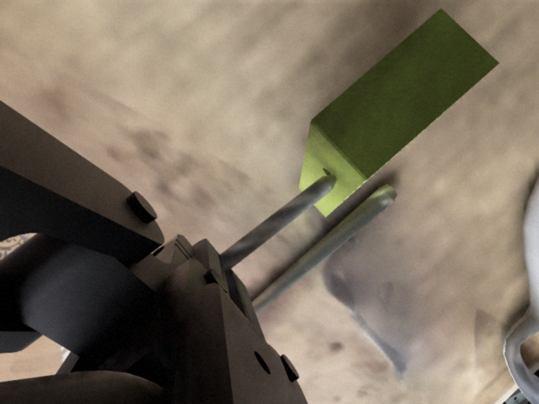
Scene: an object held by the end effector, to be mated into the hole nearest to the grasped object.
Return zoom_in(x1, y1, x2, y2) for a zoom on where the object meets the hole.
zoom_in(230, 140, 350, 260)
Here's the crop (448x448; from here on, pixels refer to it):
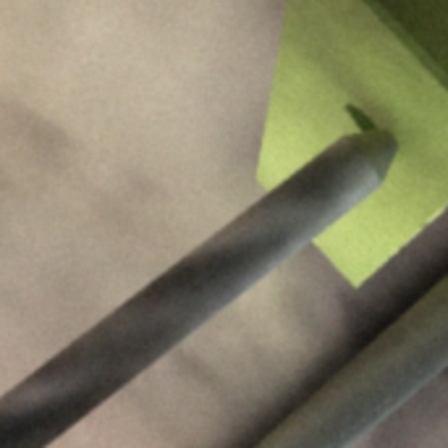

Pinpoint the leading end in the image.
(391, 138)

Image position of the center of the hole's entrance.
(368, 129)

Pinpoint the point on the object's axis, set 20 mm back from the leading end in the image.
(190, 293)

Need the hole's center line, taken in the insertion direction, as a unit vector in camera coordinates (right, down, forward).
[0.75, -0.66, 0.05]

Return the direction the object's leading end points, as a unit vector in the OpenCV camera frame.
[0.79, -0.61, 0.06]

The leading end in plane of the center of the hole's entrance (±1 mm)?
Yes

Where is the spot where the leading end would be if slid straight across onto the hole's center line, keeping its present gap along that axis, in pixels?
(365, 132)

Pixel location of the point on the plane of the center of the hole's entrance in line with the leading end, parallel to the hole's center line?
(395, 134)

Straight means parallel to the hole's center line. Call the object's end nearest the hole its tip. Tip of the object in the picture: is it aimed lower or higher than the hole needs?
lower

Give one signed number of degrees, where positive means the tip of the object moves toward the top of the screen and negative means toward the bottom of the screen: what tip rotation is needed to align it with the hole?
4

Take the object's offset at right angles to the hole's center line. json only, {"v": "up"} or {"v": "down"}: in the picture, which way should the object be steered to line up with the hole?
{"v": "up"}

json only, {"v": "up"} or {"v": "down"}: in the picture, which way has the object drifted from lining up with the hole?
{"v": "down"}

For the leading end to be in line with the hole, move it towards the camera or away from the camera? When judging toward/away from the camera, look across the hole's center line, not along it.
Away

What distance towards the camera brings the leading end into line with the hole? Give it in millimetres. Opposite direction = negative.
-6
